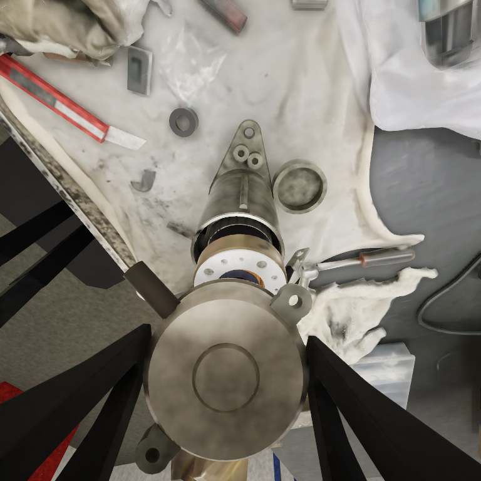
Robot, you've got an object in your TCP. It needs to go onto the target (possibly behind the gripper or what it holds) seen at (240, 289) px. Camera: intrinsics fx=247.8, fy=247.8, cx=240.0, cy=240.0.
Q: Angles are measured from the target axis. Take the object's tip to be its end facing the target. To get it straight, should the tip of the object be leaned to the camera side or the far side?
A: Lean it 36.3° to the camera side.
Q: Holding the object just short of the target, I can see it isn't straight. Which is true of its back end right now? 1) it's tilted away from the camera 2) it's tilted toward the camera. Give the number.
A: 2
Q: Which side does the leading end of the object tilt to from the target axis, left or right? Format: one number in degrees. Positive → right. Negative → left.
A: -0.5
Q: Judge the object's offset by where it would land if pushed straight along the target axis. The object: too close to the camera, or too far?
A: Too far
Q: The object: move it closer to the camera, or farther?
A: Closer
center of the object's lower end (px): (228, 350)
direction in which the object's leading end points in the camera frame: [-0.02, 0.08, 1.00]
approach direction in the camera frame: [0.03, -0.53, 0.85]
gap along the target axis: 31.3 mm
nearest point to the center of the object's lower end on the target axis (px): (237, 337)
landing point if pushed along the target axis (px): (232, 302)
